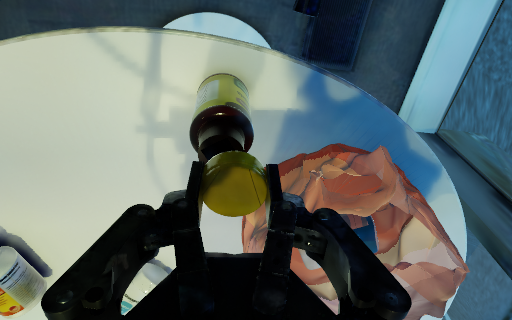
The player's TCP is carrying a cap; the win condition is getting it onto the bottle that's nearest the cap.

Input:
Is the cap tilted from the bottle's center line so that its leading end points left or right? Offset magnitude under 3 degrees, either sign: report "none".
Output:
none

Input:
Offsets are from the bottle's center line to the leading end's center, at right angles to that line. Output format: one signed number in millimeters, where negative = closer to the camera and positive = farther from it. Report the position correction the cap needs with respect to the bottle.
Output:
1.7

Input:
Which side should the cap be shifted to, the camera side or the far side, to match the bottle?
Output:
The far side, 1.7 mm.

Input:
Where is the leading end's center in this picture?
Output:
(234, 177)

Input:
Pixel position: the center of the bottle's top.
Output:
(221, 155)

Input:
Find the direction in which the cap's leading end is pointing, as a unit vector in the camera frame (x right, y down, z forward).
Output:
[-0.06, -0.57, 0.82]

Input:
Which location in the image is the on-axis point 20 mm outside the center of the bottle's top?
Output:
(220, 171)

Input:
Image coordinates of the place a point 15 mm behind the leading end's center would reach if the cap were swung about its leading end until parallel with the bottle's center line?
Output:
(234, 192)

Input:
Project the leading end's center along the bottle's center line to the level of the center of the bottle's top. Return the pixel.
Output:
(233, 153)
